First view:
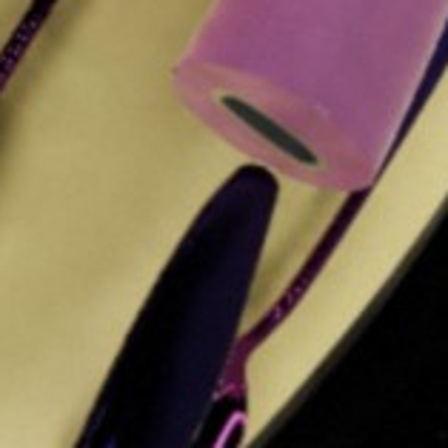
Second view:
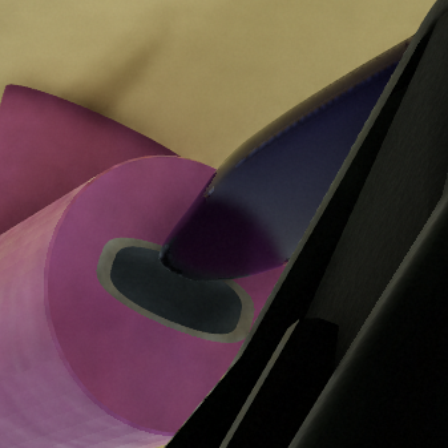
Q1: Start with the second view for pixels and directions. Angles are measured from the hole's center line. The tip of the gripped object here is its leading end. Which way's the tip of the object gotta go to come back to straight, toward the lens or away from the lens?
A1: Toward

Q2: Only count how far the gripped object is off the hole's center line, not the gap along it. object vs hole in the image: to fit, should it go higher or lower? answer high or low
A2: low

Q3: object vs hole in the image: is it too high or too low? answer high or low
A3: high

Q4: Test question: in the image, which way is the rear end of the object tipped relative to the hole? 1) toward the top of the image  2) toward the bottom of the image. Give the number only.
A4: 1

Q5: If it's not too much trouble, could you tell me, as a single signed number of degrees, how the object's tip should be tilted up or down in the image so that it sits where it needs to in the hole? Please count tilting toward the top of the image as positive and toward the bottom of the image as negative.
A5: +3°

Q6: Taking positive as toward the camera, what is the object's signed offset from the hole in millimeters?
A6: +0.9 mm

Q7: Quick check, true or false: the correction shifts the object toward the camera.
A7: False
